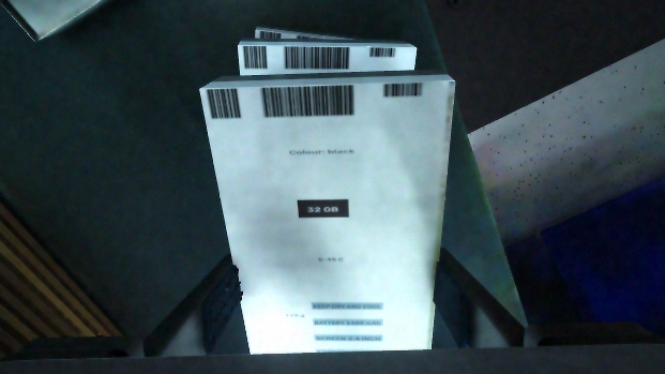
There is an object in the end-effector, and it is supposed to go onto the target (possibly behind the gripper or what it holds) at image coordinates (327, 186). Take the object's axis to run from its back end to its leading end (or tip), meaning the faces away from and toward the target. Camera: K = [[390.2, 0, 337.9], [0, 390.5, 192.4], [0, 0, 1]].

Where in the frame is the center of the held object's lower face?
(337,236)
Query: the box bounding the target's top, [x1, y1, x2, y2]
[236, 44, 417, 291]
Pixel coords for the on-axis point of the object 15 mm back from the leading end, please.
(335,255)
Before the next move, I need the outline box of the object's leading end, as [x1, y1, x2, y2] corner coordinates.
[221, 68, 442, 351]
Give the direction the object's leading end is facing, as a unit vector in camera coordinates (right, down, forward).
[0.05, -0.44, 0.90]
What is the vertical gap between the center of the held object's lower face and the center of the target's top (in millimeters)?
45.7 mm
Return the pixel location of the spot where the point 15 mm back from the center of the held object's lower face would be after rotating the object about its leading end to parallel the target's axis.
(341,256)
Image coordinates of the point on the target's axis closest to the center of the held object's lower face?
(337,230)
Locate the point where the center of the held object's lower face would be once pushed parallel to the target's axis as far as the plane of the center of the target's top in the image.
(326,191)
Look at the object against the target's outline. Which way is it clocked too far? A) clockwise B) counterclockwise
B
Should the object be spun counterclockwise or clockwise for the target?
Clockwise
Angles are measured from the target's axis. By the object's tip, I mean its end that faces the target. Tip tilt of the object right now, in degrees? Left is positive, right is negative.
-10°
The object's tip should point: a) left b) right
a
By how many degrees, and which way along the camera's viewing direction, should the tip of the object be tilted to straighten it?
5° toward the camera
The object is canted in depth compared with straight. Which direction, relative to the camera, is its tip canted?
Away from the camera
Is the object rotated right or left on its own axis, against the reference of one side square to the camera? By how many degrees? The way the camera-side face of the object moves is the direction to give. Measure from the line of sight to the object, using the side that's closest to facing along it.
left, 7°
